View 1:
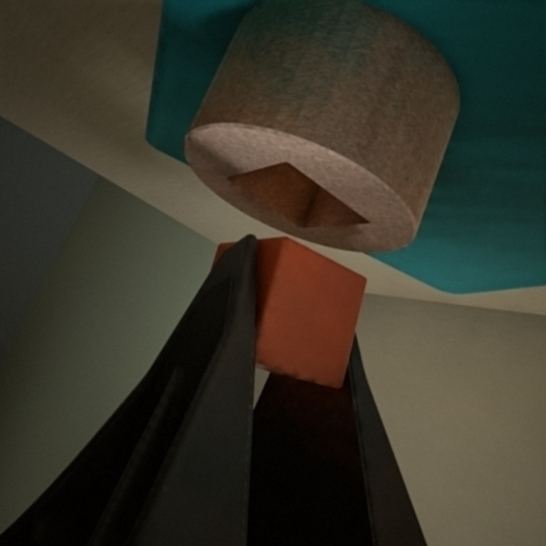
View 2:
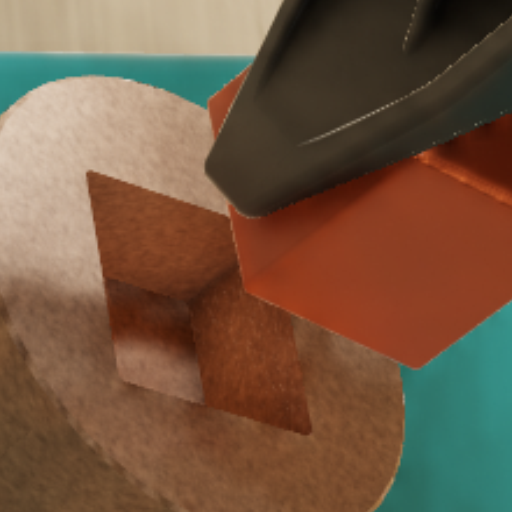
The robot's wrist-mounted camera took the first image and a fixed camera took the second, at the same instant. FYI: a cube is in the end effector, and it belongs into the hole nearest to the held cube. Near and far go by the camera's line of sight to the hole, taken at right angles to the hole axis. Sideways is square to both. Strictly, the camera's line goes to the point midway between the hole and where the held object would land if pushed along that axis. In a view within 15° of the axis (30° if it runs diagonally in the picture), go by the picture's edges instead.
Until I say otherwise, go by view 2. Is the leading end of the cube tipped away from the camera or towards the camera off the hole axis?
towards

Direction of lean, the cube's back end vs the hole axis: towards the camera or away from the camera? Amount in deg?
away, 6°

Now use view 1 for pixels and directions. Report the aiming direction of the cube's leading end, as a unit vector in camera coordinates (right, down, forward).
[0.27, -0.94, 0.21]

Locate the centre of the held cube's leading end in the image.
(291, 259)

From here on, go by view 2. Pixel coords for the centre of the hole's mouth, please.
(199, 303)

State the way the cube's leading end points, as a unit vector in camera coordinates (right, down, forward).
[-0.66, 0.55, 0.51]

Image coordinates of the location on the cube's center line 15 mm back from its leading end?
(396, 169)

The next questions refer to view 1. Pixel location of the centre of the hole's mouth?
(295, 199)

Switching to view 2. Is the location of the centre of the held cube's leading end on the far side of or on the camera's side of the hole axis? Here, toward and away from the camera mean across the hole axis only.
far side

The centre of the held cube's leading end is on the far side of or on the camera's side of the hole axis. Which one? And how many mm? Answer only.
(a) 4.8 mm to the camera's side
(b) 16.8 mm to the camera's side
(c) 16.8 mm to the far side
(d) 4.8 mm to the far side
d

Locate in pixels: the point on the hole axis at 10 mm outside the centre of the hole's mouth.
(250, 261)

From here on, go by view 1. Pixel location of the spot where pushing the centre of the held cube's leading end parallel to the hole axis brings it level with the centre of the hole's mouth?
(312, 208)

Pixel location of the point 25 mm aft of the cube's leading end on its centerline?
(266, 350)

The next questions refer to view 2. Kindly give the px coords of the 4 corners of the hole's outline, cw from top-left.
(84, 168), (274, 231), (313, 438), (119, 379)

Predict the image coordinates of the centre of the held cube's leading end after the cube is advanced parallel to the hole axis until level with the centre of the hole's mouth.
(229, 302)

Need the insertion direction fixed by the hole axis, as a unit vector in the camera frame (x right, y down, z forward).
[-0.60, 0.53, 0.60]

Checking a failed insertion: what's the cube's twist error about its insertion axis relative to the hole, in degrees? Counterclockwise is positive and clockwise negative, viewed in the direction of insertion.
-3°

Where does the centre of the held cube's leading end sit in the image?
(309, 237)

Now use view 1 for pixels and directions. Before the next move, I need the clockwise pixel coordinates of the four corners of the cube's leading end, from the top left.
(217, 241), (286, 234), (369, 277), (295, 278)
